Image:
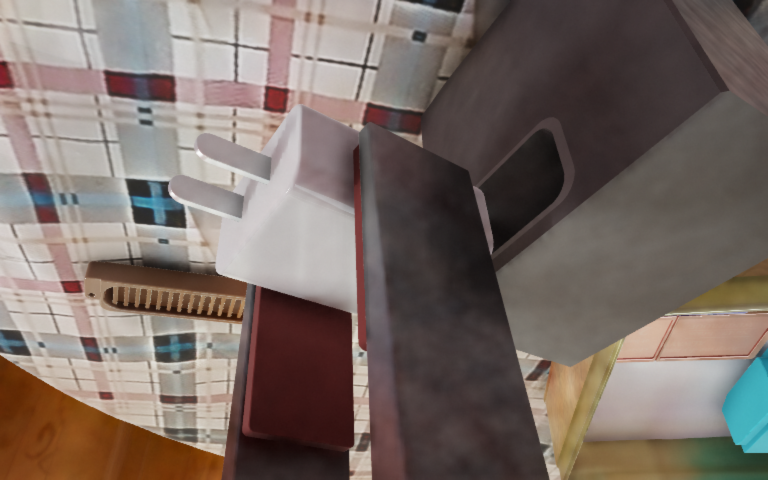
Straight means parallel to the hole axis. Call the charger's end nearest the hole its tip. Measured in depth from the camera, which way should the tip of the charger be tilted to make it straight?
Toward the camera
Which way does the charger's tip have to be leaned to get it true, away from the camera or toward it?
Toward
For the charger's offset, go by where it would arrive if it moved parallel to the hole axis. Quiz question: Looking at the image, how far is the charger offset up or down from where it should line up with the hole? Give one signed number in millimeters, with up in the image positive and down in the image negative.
-18.4 mm
